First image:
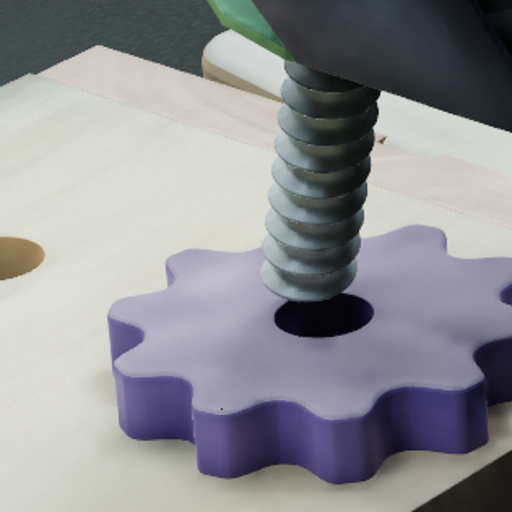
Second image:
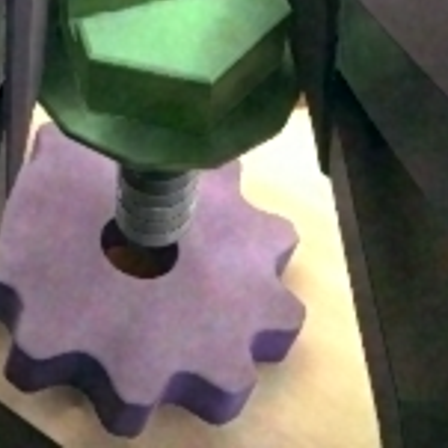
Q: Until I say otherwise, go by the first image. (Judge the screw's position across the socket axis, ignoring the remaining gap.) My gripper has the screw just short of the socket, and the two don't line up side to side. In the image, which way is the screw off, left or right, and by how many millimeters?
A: Left, 2.1 mm
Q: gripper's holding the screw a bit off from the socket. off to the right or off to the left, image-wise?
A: to the left
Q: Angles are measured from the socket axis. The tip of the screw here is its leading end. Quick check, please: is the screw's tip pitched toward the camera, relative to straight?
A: No
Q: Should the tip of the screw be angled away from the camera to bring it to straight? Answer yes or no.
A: no
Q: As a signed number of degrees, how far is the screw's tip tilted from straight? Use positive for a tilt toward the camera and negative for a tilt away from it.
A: -15°
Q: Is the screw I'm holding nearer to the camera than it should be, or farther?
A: It's farther than it should be.
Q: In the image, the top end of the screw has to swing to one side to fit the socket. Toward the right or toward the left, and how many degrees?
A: Toward the left, 9°
